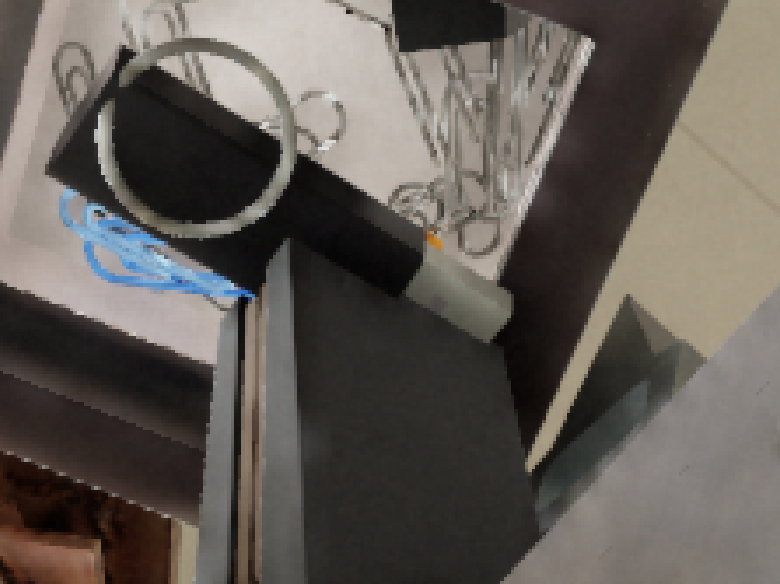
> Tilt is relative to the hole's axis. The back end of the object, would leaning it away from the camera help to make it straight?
Yes
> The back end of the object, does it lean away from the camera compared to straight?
No
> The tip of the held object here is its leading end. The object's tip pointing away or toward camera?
away
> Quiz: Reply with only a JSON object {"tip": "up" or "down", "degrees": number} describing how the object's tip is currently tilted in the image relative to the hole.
{"tip": "up", "degrees": 10}
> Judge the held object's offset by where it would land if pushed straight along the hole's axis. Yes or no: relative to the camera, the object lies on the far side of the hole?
No
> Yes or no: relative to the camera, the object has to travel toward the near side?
No
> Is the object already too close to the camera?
Yes
